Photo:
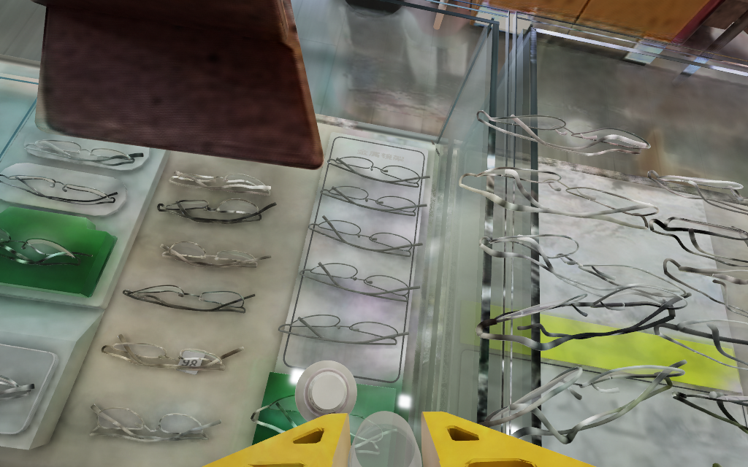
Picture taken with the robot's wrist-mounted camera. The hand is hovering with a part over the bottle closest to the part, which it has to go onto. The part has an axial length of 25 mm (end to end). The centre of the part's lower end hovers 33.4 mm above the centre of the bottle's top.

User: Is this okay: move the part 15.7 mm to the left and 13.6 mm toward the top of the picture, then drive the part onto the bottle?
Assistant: Not yet. Tilt the part's upper end 8.0 deg to the right and 3.4 deg toward the top of the picture, pivoting on its leading end. Then make that move, and slide it straight on.

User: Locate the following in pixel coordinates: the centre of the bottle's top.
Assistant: (328, 391)

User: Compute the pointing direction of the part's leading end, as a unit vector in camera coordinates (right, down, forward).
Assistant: [0.03, 0.33, 0.94]

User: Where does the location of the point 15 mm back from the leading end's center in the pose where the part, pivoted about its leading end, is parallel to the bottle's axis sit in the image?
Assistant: (393, 450)

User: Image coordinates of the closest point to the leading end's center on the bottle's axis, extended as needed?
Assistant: (328, 389)

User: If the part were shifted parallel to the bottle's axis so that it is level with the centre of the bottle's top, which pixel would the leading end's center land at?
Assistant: (371, 433)
